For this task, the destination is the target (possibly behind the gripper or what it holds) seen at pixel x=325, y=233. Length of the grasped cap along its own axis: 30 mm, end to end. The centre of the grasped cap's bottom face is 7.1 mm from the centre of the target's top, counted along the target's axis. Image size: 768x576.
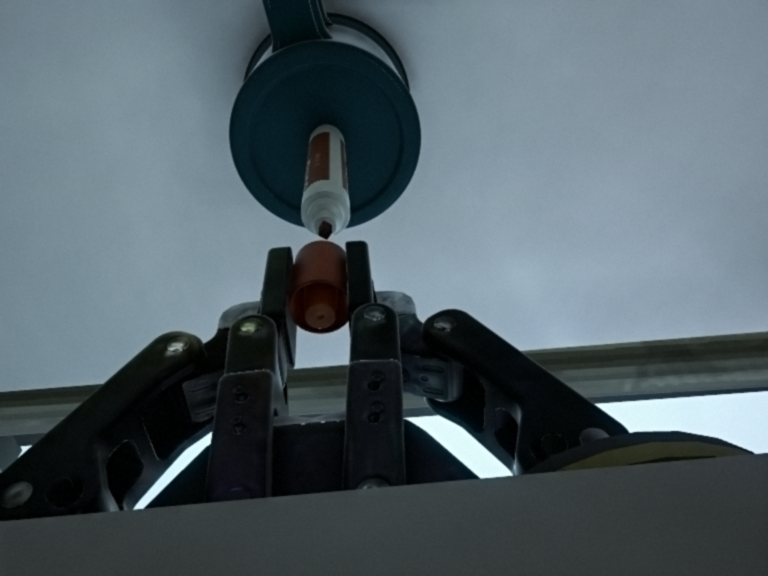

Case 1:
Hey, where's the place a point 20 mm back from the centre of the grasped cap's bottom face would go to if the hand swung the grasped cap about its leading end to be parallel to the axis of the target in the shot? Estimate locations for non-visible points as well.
[321, 293]
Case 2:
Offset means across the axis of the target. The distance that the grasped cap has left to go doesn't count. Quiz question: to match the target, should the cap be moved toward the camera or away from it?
Toward it
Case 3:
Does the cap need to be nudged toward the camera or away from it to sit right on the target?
Toward it
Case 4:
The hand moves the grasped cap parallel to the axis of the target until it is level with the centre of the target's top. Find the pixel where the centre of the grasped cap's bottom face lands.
[322, 254]
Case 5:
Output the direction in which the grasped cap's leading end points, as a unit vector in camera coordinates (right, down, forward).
[-0.06, -0.54, 0.84]
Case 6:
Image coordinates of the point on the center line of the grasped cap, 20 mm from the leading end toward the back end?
[320, 297]
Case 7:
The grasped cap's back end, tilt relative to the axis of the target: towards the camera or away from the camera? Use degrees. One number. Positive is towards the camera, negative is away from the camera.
-3
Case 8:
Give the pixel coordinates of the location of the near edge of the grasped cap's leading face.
[322, 239]
